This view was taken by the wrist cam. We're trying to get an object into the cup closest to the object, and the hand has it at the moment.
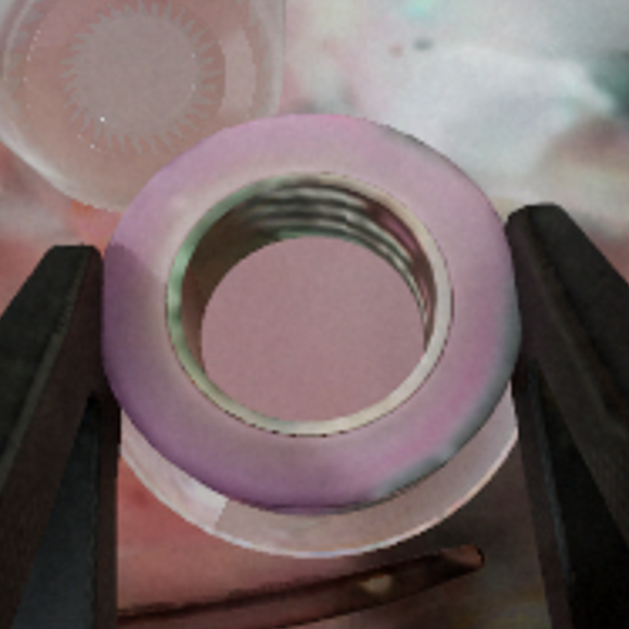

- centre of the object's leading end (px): [312, 337]
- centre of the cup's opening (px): [315, 345]
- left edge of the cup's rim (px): [94, 337]
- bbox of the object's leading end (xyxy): [125, 172, 499, 515]
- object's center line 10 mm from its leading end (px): [310, 316]
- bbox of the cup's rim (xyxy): [96, 135, 534, 548]
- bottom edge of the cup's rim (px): [316, 553]
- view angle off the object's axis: 13°
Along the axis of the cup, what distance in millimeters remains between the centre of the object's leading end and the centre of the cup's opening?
Can't tell exactly from nearly end-on: probably 0 to 12 mm. A look from the side would settle it.
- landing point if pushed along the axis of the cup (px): [311, 335]
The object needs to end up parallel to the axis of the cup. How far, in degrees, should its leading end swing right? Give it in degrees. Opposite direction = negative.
-1
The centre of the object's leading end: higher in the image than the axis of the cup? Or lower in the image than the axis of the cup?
higher
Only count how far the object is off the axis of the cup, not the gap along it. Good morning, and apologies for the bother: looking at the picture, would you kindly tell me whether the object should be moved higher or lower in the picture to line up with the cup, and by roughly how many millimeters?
Lower, by 1.2 mm
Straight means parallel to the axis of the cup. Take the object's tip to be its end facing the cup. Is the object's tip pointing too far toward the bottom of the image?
Yes
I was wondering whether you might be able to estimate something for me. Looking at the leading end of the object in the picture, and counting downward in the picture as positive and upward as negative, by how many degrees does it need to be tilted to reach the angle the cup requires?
-14°
